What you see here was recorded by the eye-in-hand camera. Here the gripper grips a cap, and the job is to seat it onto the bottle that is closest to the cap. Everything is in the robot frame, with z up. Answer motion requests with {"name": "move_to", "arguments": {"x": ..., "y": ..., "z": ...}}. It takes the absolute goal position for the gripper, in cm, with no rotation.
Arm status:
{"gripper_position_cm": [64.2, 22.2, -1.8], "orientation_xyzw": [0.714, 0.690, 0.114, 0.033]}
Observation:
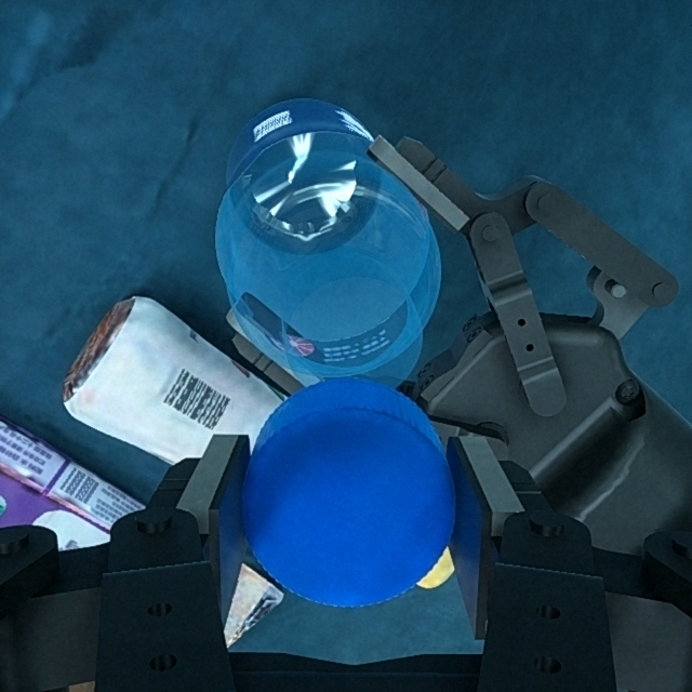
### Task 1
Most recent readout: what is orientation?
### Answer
[0.714, 0.690, 0.114, 0.033]
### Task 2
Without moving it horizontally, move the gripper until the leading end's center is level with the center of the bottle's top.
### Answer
{"name": "move_to", "arguments": {"x": 64.2, "y": 22.2, "z": -5.2}}
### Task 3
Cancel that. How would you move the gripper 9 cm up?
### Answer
{"name": "move_to", "arguments": {"x": 64.2, "y": 22.2, "z": 7.2}}
